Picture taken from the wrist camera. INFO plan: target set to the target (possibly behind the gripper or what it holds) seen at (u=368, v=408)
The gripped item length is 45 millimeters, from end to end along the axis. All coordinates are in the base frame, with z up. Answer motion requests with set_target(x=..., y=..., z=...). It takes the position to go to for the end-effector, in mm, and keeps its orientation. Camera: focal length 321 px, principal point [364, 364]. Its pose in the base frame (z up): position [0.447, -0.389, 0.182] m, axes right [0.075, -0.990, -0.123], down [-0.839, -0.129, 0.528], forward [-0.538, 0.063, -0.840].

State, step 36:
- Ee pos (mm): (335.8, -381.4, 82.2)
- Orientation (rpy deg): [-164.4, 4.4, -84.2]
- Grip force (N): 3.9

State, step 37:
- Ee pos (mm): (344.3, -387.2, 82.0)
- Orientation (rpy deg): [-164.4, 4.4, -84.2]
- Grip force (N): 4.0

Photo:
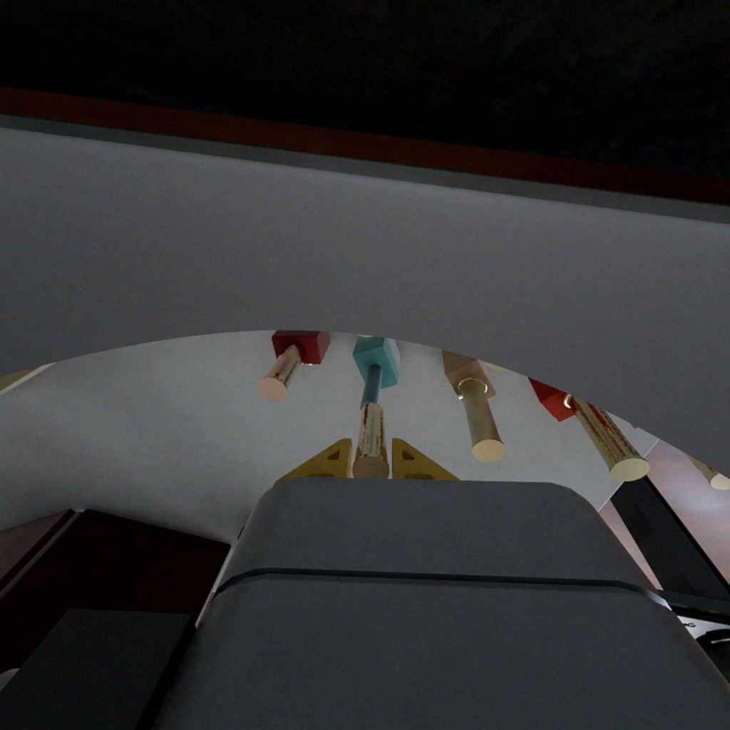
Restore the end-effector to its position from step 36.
set_target(x=335.8, y=-381.4, z=82.2)

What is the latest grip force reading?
4.0 N

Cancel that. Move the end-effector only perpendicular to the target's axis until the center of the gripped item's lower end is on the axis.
set_target(x=343.8, y=-384.5, z=82.0)

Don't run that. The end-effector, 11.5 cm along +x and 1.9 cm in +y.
set_target(x=459.3, y=-368.2, z=82.0)
